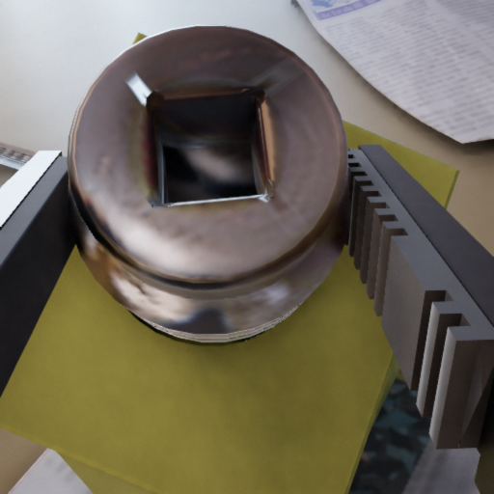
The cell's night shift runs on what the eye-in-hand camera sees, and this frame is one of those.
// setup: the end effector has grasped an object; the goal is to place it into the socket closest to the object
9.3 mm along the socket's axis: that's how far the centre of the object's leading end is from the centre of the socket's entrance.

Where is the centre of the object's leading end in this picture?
(214, 225)
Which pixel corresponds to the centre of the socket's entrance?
(211, 232)
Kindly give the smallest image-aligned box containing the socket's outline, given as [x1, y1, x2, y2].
[97, 127, 322, 345]
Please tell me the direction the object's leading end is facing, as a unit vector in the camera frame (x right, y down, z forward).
[-0.03, 0.22, 0.98]
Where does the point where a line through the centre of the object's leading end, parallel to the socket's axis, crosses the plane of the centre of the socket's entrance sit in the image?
(212, 236)
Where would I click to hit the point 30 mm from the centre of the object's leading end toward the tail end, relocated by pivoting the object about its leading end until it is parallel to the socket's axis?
(223, 174)
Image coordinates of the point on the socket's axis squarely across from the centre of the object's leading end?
(213, 221)
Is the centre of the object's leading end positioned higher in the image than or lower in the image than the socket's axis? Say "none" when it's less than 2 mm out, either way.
none
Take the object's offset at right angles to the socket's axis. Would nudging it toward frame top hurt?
No
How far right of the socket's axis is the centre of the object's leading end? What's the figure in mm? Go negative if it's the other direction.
+0.1
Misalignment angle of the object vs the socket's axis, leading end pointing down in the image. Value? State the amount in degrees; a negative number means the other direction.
+1
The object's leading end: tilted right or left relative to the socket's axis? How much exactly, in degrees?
Right, 3 degrees
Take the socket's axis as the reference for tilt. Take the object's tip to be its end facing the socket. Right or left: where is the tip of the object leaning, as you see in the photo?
right
